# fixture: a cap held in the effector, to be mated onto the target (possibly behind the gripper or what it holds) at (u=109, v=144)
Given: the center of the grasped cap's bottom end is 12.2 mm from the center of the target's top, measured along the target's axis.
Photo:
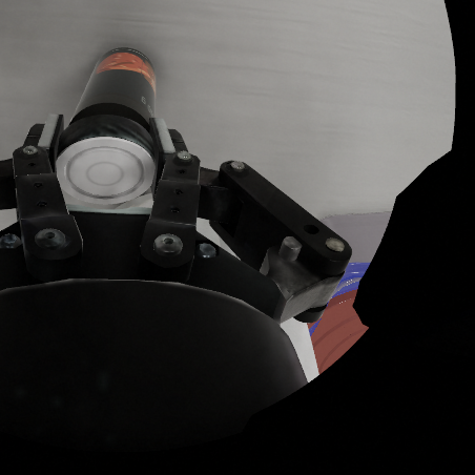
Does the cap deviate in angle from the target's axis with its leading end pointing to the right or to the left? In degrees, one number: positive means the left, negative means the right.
+9
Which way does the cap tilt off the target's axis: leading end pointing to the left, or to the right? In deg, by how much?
Left, 9 deg
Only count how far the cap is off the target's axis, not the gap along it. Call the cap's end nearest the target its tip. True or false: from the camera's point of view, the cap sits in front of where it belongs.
True
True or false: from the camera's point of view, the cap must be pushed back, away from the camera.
True
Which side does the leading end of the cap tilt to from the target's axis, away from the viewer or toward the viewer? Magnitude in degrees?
Toward, 15 deg
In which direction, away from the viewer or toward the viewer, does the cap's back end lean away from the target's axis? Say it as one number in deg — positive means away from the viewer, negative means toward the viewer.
+15
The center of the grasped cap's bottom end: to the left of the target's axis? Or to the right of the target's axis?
Left
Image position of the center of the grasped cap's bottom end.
(105, 150)
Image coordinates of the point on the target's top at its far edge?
(100, 180)
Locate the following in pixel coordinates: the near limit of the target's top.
(119, 103)
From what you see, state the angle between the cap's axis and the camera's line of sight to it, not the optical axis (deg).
47 deg
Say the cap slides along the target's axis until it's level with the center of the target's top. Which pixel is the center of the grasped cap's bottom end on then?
(108, 136)
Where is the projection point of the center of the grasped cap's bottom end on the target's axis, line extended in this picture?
(106, 158)
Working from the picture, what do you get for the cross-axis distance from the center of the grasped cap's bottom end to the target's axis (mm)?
3.6 mm
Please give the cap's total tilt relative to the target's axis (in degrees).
17 deg
